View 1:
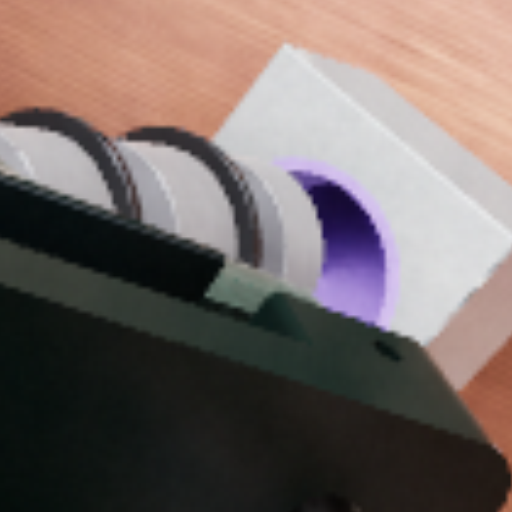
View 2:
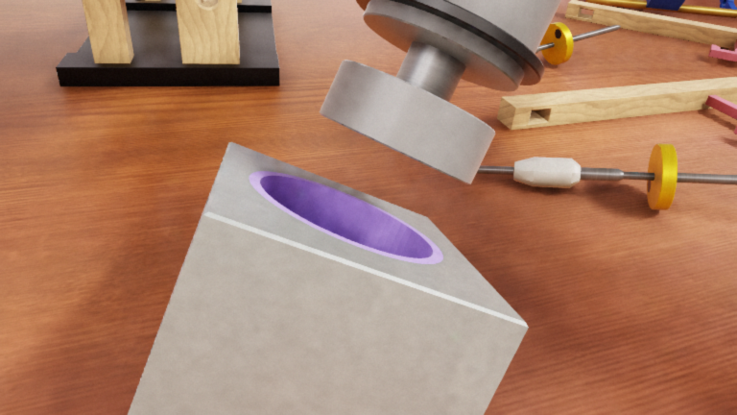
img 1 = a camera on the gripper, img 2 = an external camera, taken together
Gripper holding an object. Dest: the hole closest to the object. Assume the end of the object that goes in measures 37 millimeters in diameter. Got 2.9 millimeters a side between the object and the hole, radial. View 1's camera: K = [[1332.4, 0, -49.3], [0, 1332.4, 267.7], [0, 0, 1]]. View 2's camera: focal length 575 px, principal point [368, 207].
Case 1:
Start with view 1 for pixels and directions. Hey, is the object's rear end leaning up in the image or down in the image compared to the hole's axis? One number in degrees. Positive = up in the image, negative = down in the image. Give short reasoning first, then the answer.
Leading end at [237, 252]
10 mm back along its center line: [207, 251]
If it were straight, that would be at [211, 250]
The difference has a component of 1.0 px down in the image
At about 5.34 px/mm, that's 1.0 / 5.34 = 0.2 mm
Its rear end leans asin(0.2 / 10) = 1° that way, so its leading end points up in the image
Answer: -1

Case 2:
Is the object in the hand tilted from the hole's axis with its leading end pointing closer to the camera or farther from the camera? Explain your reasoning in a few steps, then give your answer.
Leading end at [237, 252]
10 mm back along its center line: [207, 251]
If it were straight, that would be at [211, 250]
The difference has a component of 3.5 px farther from the camera
At about 4.69 px/mm, that's 3.5 / 4.69 = 0.7 mm
Its rear end leans asin(0.7 / 10) = 4° that way, so its leading end points closer to the camera
Answer: closer

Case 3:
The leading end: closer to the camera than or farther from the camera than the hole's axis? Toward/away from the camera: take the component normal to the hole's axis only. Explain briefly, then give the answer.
View 1: leading end at [237, 252], hole at [284, 275]
View 2: leading end at [394, 149], hole at [348, 214]
Let g be the gap along the axis, d the offset away from view 1's camera, and s the offset downward in view 1
s ≈ -4.0 mm
In view 1 it looks 9.0 mm out along the axis: 0.46 g + 0.89 d + 0.01 s = 9.0
In view 2 it looks 17.3 mm out along the axis: 0.98 g + 0.16 d + 0.13 s = 17.3
Solving: g = 18.0 mm, d = 0.8 mm
Answer: farther
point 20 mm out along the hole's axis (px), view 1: [235, 273]
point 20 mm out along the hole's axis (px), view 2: [382, 134]
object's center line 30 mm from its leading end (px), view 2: [453, 23]
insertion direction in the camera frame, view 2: [-0.39, 0.90, 0.19]
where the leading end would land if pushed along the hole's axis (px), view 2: [362, 222]
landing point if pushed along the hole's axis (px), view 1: [281, 255]
